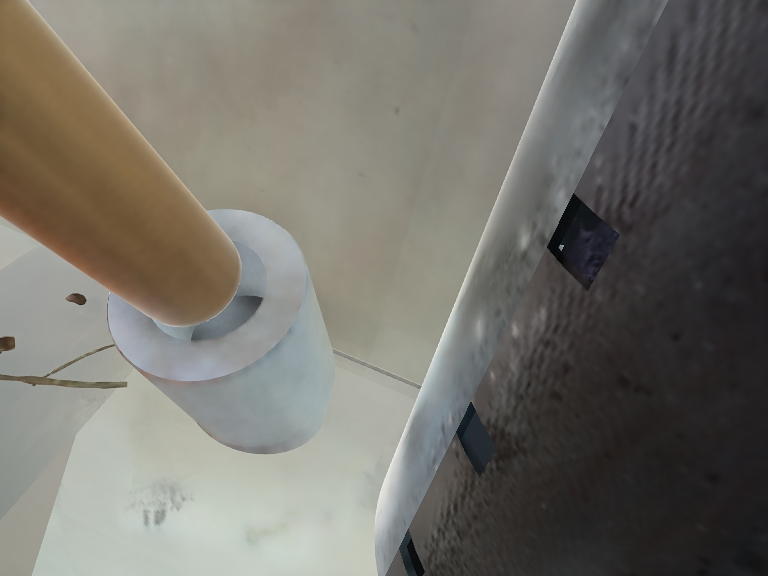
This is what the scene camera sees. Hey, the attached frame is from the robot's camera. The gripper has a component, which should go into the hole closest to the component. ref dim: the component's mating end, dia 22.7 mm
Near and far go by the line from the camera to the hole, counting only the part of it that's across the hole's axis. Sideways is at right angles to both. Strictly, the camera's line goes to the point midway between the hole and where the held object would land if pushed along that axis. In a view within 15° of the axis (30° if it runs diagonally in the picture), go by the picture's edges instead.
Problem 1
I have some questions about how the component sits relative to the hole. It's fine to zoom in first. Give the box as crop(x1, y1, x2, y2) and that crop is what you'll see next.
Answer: crop(0, 0, 450, 450)
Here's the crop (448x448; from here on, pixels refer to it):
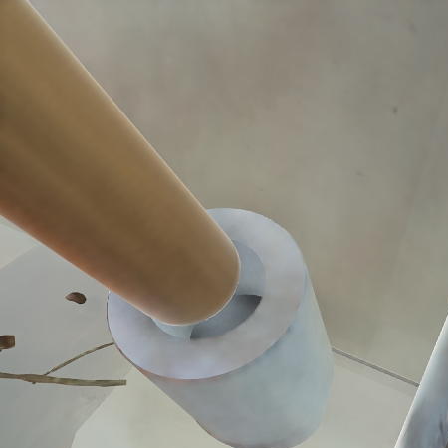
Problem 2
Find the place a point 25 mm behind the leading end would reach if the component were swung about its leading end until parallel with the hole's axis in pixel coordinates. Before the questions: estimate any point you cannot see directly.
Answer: [145, 206]
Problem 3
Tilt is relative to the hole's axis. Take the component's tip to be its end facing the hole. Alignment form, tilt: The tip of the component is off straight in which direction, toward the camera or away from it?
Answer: The tip is off straight by 3.5° away from the camera.
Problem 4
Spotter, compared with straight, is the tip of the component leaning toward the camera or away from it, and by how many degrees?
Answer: Away from the camera, 3.5°
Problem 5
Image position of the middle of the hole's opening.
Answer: [206, 286]
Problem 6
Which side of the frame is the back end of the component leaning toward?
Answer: Left
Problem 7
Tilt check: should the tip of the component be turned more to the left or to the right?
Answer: left
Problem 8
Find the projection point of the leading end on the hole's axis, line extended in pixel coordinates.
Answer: [198, 273]
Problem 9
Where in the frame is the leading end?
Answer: [194, 281]
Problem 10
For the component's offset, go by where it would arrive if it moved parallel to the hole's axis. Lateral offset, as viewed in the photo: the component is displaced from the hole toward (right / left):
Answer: Left
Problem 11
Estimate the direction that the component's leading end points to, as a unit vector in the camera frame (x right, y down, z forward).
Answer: [0.10, 0.40, 0.91]
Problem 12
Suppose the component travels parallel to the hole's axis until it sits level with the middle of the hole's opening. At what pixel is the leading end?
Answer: [202, 293]
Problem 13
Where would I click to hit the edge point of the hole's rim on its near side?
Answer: [234, 329]
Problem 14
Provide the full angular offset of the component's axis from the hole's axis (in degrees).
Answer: 7.3
